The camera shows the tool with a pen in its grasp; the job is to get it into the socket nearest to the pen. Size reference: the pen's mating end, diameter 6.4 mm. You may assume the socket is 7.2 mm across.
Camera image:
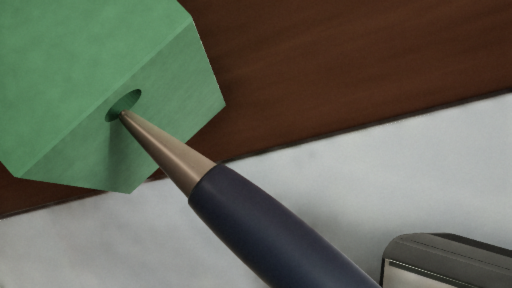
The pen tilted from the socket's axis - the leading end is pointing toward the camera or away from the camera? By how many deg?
2° away
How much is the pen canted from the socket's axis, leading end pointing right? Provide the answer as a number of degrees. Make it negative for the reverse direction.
-6
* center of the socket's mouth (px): x=123, y=105
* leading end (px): x=120, y=112
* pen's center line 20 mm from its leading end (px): x=219, y=198
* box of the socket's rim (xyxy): [104, 89, 141, 122]
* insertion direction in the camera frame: [-0.69, -0.72, 0.11]
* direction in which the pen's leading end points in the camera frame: [-0.76, -0.64, 0.13]
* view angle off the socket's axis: 72°
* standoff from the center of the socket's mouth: 0.9 mm
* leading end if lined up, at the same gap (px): x=127, y=109
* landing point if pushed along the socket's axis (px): x=116, y=107
